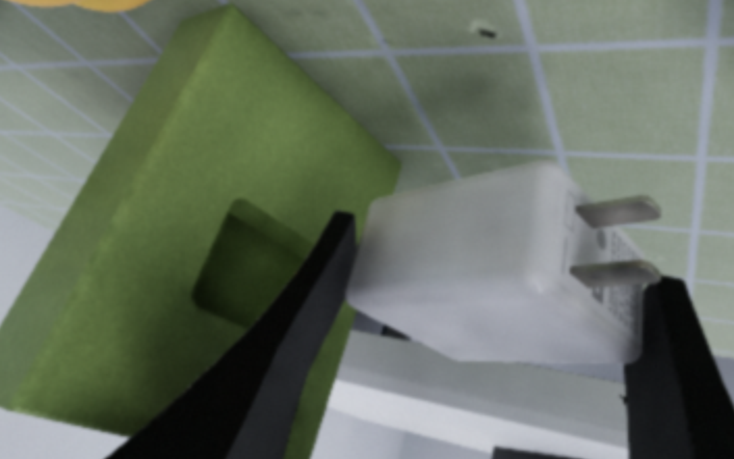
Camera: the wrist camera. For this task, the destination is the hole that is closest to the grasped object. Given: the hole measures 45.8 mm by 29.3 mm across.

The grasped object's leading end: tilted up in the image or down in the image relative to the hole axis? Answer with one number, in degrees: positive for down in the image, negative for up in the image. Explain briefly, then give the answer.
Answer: Leading end at (411, 282)
50 mm back along its center line: (591, 265)
If it were straight, that would be at (604, 293)
The difference has a component of 26.3 px up in the image
At about 4.92 px/mm, that's 26.3 / 4.92 = 5.3 mm
Its tail end leans asin(5.3 / 50) = 6° that way, so its leading end points down in the image
Answer: 6
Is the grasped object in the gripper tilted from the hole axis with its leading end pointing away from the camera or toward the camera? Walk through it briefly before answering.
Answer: If it were straight, the grasped object would be seen about 54° from end-on
It's seen about 47° from end-on
Its tail end leans 54 - 47 = 7° toward the camera, so its leading end points away from the camera
Answer: away
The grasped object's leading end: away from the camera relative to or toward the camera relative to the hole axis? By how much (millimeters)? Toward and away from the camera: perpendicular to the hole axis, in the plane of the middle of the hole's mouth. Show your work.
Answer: Leading end at (411, 282), hole at (276, 280)
Gap along the axis ≈ 36.1 mm
Pushed straight in, it lands at (312, 277)
Its miss has a component of 35.1 px away from the camera
Scale that way ≈ 2.66 px/mm
Offset = 35.1 / 2.66 = 13.2 mm
Answer: 13.2 mm away
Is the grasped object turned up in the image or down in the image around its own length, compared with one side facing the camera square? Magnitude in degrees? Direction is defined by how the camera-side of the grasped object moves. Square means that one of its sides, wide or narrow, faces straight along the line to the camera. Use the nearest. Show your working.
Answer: Across its leading end, its midline runs from (400, 333) to (422, 237)
Square to the camera, that would run from (416, 335) to (407, 232)
So it's rolled about 26° up in the image
Answer: 26° up
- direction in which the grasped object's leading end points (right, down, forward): [-0.75, 0.19, 0.63]
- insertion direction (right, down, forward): [-0.82, 0.07, 0.56]
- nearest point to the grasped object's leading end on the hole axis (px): (378, 286)
